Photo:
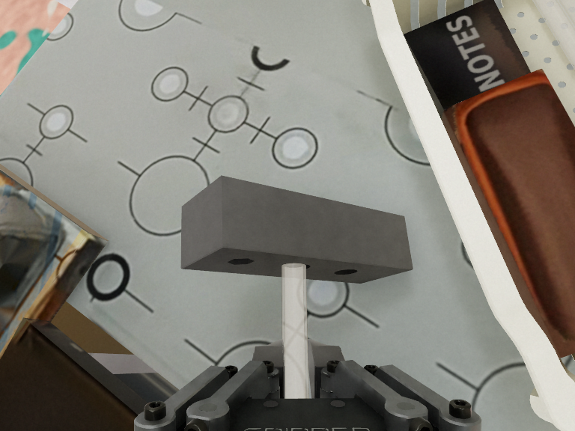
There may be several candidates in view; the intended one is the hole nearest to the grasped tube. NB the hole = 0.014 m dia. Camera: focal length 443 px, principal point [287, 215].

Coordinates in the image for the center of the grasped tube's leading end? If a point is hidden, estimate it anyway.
[293, 265]
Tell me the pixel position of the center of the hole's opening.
[297, 267]
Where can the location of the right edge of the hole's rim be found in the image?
[310, 266]
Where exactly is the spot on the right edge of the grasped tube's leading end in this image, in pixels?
[305, 265]
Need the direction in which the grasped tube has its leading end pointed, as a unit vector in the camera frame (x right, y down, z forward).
[-0.01, -0.95, 0.32]
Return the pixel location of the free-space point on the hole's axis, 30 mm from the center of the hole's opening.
[302, 323]
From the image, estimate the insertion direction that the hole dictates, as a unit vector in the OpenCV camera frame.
[-0.07, -0.94, 0.33]
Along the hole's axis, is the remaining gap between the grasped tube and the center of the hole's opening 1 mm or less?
Yes
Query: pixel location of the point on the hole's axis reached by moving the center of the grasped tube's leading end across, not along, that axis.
[297, 268]
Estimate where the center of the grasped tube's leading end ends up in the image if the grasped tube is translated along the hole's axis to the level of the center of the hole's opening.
[293, 264]
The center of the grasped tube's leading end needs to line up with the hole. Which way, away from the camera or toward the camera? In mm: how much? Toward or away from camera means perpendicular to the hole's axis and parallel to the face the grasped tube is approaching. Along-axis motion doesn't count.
Can't tell exactly from this view: somewhere between 2.0 mm toward and 8.0 mm away. A closer look or another angle would help.
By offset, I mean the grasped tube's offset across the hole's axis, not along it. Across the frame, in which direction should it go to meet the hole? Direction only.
right
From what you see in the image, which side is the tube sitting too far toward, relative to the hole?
The left
